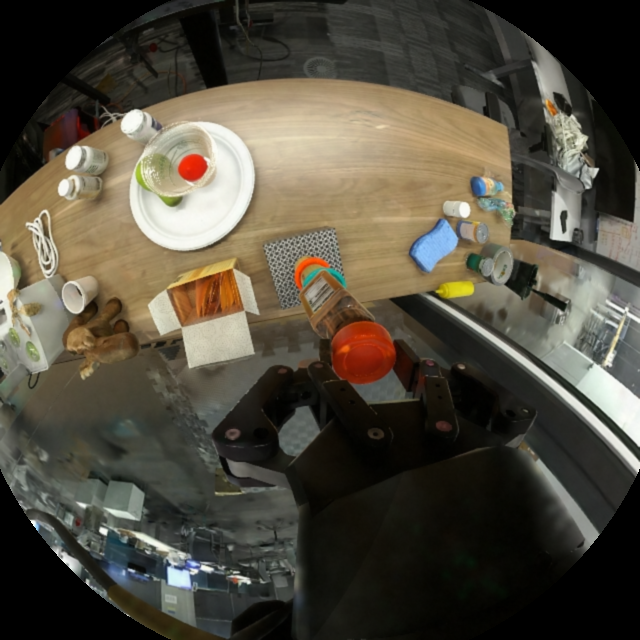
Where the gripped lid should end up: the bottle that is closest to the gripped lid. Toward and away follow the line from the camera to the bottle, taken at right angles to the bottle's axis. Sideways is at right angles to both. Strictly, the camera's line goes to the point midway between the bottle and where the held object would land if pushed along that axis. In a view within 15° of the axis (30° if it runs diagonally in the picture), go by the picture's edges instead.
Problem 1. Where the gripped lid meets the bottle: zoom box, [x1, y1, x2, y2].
[300, 300, 410, 410]
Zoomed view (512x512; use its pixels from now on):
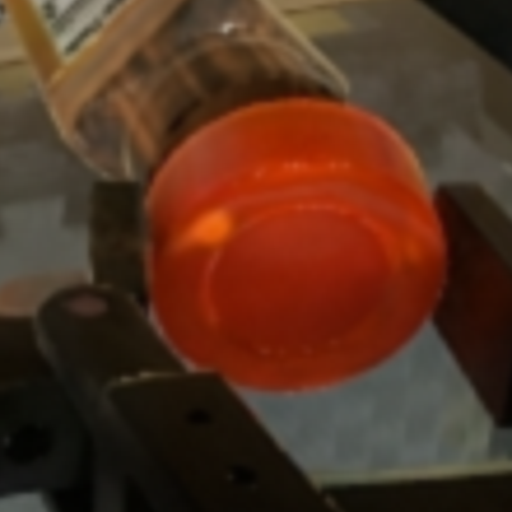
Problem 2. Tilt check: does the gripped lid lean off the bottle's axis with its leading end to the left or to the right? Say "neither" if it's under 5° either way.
Right
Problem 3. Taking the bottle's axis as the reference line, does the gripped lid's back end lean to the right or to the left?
Left
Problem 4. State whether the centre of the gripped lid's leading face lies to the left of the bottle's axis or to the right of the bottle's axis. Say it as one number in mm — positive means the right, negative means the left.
-0.4
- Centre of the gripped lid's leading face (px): x=286, y=223
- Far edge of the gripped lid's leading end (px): x=348, y=312
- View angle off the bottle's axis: 37°
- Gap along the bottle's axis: 14.3 mm
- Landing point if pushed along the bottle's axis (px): x=254, y=178
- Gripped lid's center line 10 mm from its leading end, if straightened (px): x=311, y=258
